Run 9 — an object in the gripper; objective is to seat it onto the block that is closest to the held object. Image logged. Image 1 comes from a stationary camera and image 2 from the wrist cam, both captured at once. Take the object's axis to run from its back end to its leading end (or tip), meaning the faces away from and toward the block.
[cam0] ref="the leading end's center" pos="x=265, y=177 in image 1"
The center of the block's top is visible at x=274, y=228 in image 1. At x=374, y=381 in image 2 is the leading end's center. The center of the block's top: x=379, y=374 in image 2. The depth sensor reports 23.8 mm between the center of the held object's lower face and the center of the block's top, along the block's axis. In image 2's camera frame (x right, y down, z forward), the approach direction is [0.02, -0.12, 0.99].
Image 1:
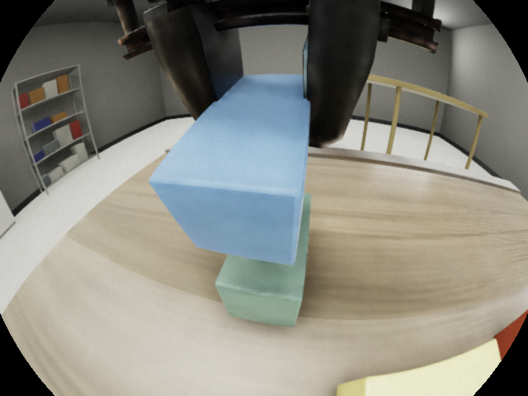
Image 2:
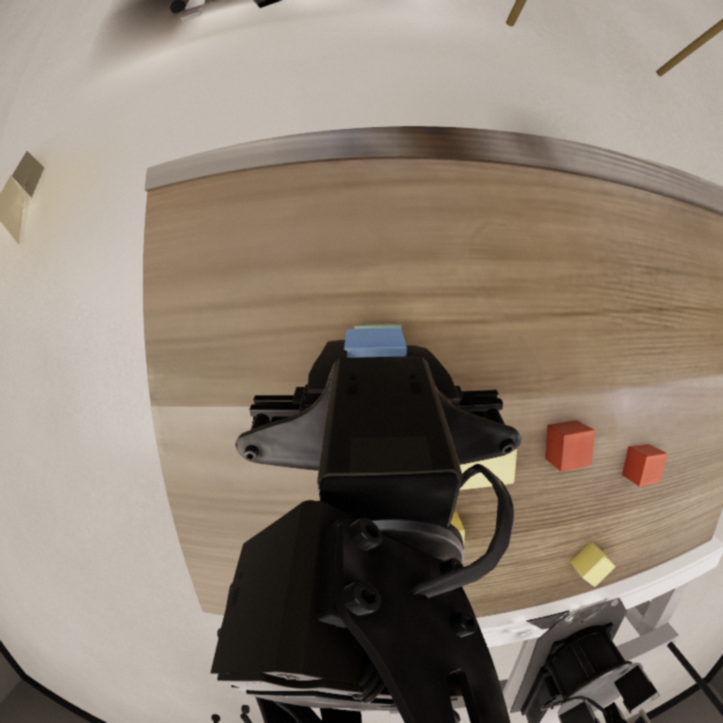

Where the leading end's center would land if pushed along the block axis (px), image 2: x=373, y=374
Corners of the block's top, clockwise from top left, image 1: x=257, y=187, x=311, y=192, x=303, y=300, x=212, y=283
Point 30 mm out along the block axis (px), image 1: x=273, y=161
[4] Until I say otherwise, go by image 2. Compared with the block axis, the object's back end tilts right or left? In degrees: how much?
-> Right, 1°
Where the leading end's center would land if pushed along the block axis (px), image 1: x=266, y=227
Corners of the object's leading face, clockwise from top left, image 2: x=346, y=328, x=401, y=327, x=398, y=426, x=350, y=427
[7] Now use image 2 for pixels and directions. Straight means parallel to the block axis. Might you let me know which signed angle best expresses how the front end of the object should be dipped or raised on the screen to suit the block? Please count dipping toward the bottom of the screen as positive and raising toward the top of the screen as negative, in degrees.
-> +17°
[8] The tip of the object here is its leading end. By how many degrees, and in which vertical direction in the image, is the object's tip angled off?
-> 17° up
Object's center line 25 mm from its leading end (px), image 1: x=257, y=112
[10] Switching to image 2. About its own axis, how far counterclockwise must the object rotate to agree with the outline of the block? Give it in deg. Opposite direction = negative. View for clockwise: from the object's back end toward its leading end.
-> 1
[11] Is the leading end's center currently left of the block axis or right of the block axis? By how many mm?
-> Left, 3 mm
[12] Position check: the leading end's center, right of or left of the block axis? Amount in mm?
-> Left, 3 mm
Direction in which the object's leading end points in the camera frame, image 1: [0.09, 0.63, 0.77]
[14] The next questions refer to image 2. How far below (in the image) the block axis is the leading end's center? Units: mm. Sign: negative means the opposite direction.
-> 0
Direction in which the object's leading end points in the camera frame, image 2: [0.01, -0.40, 0.92]
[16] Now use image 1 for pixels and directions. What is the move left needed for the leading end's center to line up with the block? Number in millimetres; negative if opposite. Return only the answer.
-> -3
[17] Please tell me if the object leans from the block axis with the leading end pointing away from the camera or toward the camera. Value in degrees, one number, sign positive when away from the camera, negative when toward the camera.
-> 17
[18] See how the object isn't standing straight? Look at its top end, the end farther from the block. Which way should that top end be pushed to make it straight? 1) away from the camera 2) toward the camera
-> 1
